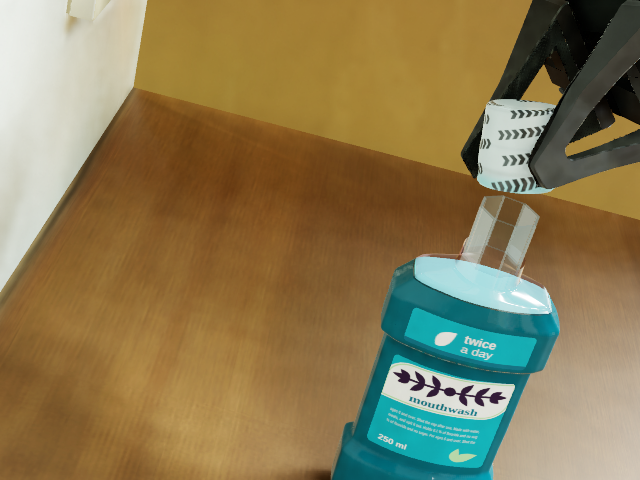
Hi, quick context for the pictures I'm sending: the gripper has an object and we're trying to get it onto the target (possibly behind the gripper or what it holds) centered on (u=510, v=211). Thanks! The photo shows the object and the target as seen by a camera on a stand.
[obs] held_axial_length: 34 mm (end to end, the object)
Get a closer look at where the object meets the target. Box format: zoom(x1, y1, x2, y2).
zoom(420, 60, 640, 280)
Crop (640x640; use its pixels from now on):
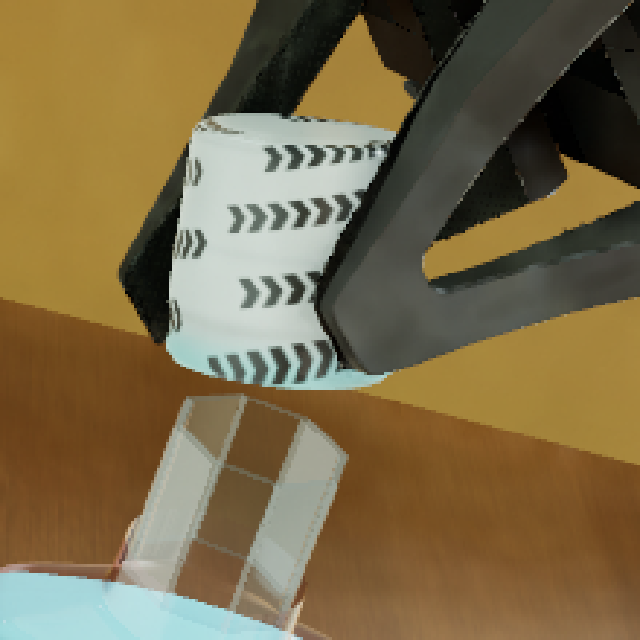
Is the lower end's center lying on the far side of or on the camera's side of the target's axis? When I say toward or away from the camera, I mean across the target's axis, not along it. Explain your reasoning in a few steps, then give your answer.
Lower end at (278, 364), target at (262, 440)
Gap along the axis ≈ 10.5 mm
Pushed straight on, it lands at (254, 426)
Its miss has a component of 10.6 px away from the camera
Scale that way ≈ 3.04 px/mm
Offset = 10.6 / 3.04 = 3.5 mm
Final answer: Far side
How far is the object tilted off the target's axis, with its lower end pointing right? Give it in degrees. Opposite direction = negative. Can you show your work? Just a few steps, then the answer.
Lower end at (278, 364)
30 mm back along its center line: (301, 156)
If it were straight, that would be at (347, 179)
The difference has a component of 51.6 px left
At about 7.22 px/mm, that's 51.6 / 7.22 = 7.1 mm
Its top leans asin(7.1 / 30) = 14° that way, so its lower end points right
Final answer: 14
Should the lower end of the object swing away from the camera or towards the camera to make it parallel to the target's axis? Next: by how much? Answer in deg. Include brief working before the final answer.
If it were straight, the object would be seen about 65° from end-on
It's seen about 78° from end-on
Its top leans 78 - 65 = 13° away from the camera, so its lower end points towards the camera
Final answer: 13° away
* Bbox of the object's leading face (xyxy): [164, 339, 392, 391]
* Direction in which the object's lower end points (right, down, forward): [-0.06, 0.96, 0.27]
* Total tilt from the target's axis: 18°
